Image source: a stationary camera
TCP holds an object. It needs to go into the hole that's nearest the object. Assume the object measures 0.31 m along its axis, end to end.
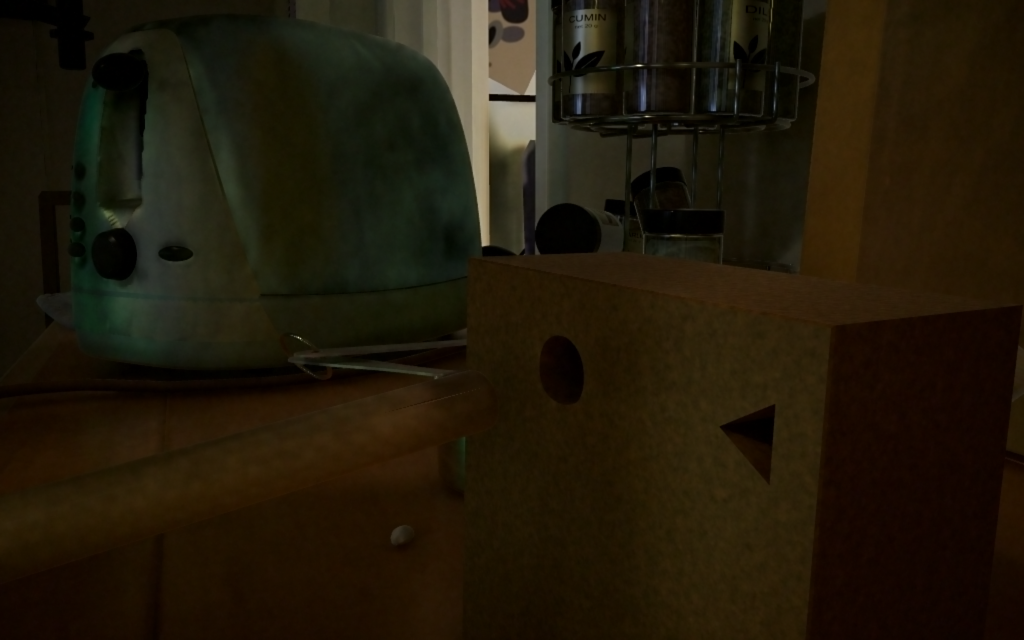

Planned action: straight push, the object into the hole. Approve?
No. Tilt the object's tail end 7° toward the top of the picture and 2° nearer to the camera, pivoting on its leading end. Shift the object 3 mm toward the top of the picture. Then push it straight in.
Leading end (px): (489, 398)
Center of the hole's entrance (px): (560, 371)
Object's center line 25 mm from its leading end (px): (351, 437)
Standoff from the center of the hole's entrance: 15 mm
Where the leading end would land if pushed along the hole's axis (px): (561, 388)
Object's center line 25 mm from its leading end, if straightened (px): (350, 416)
